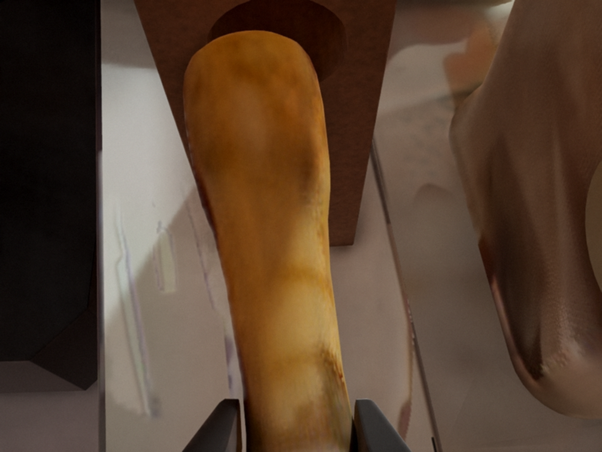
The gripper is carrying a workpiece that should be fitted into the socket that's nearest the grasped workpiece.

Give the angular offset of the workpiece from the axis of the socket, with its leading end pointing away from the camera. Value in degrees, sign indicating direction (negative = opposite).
-16.1
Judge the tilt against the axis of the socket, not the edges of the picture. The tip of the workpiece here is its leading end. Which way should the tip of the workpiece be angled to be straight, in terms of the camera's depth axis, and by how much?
Away from the camera, 16.1°
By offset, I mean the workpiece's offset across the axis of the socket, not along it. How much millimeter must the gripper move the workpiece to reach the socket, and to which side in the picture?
7 mm to the right
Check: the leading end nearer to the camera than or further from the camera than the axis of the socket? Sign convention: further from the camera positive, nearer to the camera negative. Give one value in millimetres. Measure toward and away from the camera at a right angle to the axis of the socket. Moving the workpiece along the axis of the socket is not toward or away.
-13
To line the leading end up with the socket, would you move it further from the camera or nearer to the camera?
further
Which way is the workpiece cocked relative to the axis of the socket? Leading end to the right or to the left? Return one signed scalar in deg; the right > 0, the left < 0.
-4.6
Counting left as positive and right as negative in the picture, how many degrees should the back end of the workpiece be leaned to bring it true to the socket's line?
4.6°
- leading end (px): (244, 44)
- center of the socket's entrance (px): (277, 49)
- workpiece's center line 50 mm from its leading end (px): (282, 310)
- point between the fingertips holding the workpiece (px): (297, 425)
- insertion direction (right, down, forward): [-0.07, -0.91, 0.41]
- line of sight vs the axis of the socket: 49.4 degrees
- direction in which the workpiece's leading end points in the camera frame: [-0.15, -0.98, 0.14]
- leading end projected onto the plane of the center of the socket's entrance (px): (242, 4)
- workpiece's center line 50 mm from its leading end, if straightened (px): (256, 299)
